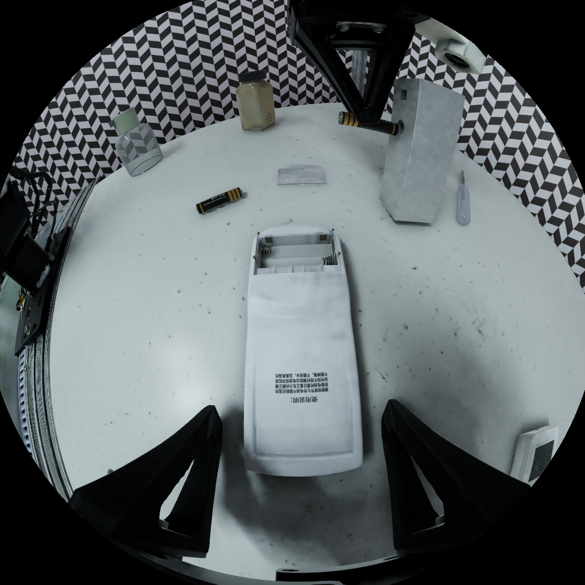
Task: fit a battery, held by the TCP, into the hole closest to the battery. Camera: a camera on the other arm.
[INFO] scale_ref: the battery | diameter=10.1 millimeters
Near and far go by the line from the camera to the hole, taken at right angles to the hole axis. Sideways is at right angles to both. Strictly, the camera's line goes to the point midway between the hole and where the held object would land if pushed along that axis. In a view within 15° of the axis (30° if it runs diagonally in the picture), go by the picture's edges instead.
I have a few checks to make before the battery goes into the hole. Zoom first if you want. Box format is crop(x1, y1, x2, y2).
crop(350, 80, 450, 180)
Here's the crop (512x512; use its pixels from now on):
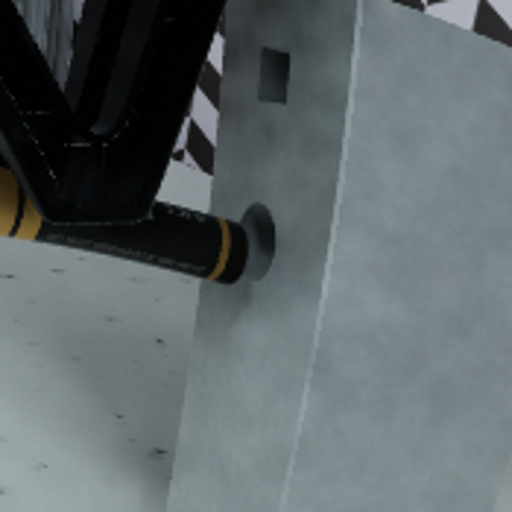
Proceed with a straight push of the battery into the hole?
No. Tilt the battery's tail end 5° toward the bottom of the picture, pivoting on its leading end. Shift the battery 2.6 mm toward the top of the picture and 1.2 mm toward the viewer. Then slide it straight in.
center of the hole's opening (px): (255, 242)
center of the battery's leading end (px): (238, 255)
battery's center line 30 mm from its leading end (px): (38, 208)
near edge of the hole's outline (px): (275, 245)
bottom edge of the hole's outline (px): (252, 281)
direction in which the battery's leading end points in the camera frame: [1.00, 0.02, 0.03]
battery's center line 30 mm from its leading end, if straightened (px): (37, 226)
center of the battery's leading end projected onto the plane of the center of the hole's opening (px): (250, 257)
